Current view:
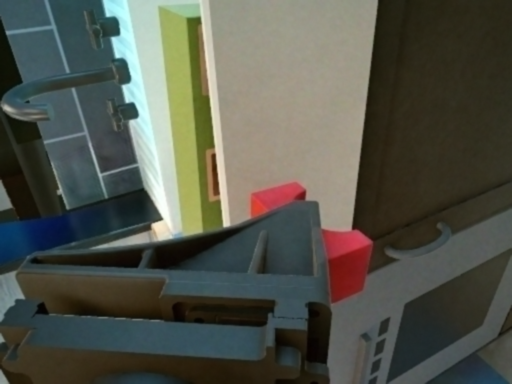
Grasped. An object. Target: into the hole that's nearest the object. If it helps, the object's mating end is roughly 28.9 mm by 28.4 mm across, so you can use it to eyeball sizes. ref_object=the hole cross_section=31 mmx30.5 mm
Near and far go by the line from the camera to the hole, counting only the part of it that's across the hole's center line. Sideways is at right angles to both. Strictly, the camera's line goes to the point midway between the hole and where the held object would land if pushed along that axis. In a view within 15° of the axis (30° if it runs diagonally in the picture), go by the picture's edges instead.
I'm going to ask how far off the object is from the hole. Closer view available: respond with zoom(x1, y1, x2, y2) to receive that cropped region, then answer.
zoom(130, 90, 390, 350)
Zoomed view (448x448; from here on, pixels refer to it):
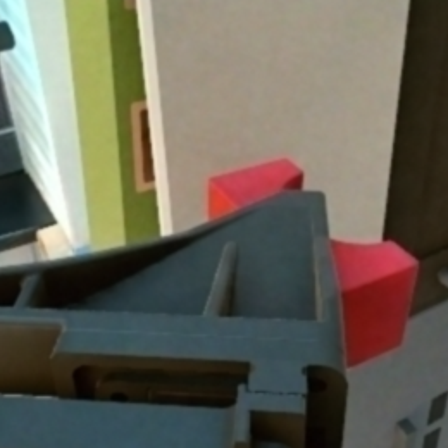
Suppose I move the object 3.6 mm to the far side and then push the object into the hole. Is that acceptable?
Yes. It's already straight, so go ahead.
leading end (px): (245, 205)
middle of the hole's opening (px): (179, 139)
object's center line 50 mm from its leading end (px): (341, 299)
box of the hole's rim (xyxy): [139, 93, 215, 183]
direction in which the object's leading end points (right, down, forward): [-0.47, -0.46, 0.75]
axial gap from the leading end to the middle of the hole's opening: 53.9 mm
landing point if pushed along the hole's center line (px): (173, 133)
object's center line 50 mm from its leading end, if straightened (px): (341, 300)
